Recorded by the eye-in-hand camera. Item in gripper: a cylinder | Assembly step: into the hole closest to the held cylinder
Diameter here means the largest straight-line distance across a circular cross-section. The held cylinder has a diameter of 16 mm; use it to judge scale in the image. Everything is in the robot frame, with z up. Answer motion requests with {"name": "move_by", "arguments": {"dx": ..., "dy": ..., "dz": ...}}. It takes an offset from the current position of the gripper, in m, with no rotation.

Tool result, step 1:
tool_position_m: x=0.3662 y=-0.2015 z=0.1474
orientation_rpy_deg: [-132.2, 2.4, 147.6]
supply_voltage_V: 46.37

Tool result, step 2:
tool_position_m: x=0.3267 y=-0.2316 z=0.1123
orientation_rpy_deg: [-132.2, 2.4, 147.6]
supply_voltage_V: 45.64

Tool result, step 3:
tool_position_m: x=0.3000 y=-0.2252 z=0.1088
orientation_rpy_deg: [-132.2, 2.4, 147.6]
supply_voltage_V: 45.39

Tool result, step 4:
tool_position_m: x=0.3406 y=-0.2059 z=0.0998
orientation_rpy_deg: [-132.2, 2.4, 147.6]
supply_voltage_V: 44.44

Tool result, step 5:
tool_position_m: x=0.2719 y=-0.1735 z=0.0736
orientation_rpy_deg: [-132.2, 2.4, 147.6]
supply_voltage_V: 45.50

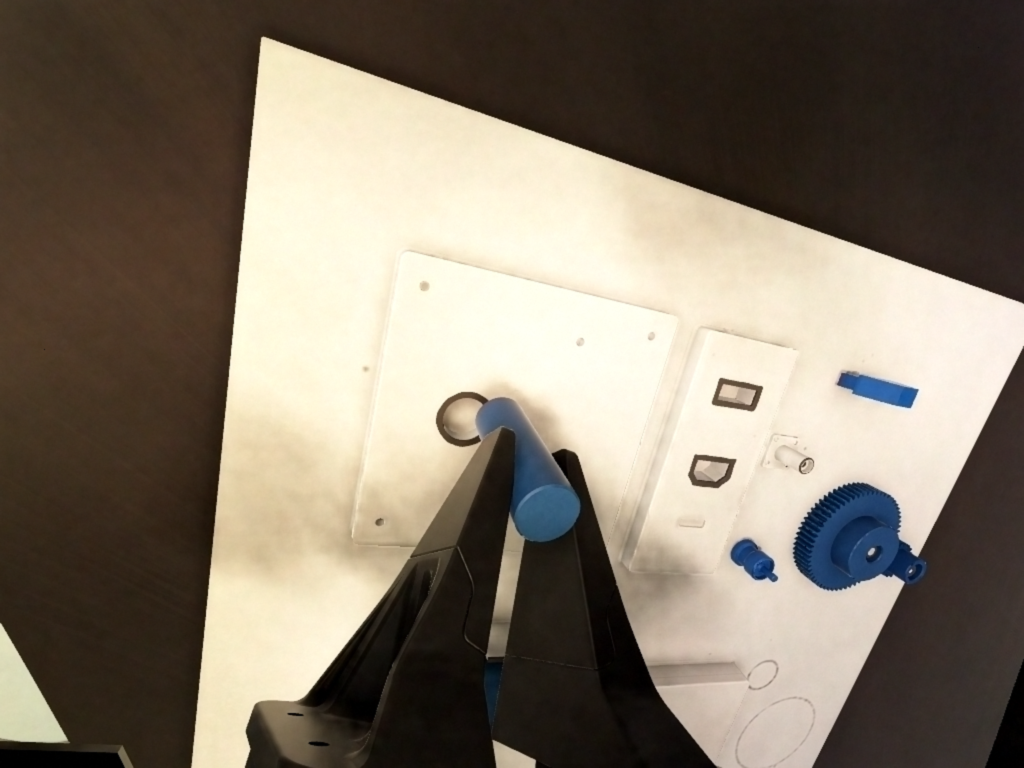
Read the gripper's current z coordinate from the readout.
0.0736 m
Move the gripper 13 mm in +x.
{"name": "move_by", "arguments": {"dx": 0.0130, "dy": 0.0000, "dz": 0.0000}}
